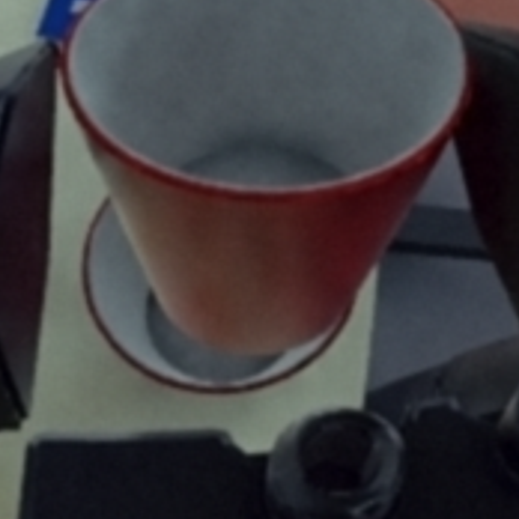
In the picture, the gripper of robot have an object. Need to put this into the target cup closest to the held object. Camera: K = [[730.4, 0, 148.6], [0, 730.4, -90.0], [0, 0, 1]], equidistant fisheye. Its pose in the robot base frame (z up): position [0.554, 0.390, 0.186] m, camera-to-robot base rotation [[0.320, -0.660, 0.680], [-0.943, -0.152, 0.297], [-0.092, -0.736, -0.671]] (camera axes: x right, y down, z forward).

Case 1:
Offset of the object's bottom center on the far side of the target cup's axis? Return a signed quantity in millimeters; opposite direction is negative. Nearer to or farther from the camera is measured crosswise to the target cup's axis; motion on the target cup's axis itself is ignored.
-6.3
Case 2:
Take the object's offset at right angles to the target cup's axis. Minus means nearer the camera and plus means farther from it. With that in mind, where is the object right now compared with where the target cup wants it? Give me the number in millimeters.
-6.3 mm
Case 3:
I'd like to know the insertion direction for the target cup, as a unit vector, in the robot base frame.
[0.00, 0.00, -1.00]
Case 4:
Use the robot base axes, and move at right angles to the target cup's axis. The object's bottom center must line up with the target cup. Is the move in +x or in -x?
+x
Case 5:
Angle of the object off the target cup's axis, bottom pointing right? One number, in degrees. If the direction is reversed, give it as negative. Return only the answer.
-0.3
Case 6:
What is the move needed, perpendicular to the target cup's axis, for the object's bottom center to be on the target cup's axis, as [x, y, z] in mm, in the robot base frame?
[4.7, 7.5, 0.0]
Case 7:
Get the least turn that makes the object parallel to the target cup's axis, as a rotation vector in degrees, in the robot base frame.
[4, -16, 0]
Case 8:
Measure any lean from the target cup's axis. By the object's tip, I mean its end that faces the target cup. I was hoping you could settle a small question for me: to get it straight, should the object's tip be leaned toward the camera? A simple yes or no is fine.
No
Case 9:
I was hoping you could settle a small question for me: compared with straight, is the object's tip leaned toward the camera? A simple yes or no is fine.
Yes
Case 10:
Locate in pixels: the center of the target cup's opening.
(221, 259)
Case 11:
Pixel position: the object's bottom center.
(255, 270)
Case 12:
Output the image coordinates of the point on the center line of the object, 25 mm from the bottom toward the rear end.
(261, 174)
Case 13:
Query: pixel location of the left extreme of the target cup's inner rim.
(91, 253)
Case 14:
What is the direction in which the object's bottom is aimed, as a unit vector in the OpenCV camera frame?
[0.06, 0.90, 0.44]
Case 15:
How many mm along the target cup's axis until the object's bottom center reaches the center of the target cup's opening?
11.7 mm
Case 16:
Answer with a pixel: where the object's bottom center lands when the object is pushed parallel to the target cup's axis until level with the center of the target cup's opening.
(253, 290)
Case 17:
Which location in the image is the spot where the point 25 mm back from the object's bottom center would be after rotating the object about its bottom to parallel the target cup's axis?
(260, 214)
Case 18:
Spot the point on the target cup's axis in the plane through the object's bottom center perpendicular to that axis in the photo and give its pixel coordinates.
(221, 237)
